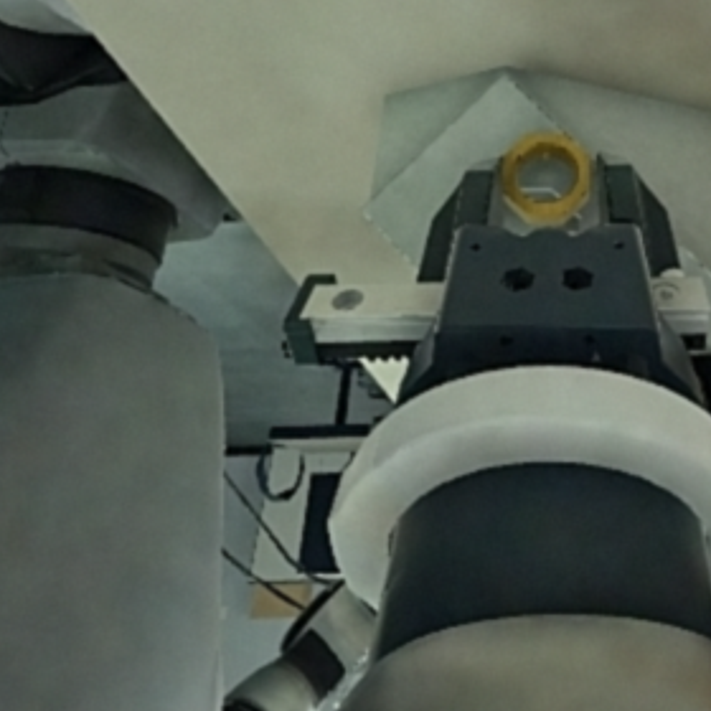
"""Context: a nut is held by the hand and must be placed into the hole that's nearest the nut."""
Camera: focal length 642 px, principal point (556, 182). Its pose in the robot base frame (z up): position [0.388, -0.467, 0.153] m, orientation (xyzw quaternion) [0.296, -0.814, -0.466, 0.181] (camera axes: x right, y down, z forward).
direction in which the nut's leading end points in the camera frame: [0.01, 0.39, 0.92]
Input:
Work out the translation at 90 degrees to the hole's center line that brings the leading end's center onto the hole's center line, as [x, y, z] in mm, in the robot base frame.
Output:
[0.2, 8.1, 15.8]
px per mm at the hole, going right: 3.1
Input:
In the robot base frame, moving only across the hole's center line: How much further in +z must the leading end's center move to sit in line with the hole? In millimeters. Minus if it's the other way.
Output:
+15.8
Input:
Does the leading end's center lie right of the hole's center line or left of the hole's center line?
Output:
right
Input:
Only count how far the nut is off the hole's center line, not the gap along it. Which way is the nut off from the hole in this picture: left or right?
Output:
right
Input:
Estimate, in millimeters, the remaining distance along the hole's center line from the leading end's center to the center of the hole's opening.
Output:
Hard to tell when looking along the axis: probably 0 to 20 mm. A look from the side would help.
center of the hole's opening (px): (530, 238)
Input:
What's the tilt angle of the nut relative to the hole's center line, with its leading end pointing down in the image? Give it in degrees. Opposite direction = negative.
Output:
+14
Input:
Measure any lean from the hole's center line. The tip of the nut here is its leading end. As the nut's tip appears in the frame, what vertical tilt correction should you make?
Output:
Tip tilted up
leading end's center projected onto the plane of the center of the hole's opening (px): (546, 186)
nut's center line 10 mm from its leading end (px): (545, 172)
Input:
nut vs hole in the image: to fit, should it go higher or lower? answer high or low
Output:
low
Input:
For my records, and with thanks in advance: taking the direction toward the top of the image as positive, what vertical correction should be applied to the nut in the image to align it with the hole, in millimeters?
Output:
-16.9 mm
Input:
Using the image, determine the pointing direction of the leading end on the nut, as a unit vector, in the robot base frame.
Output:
[-0.66, 0.74, -0.12]
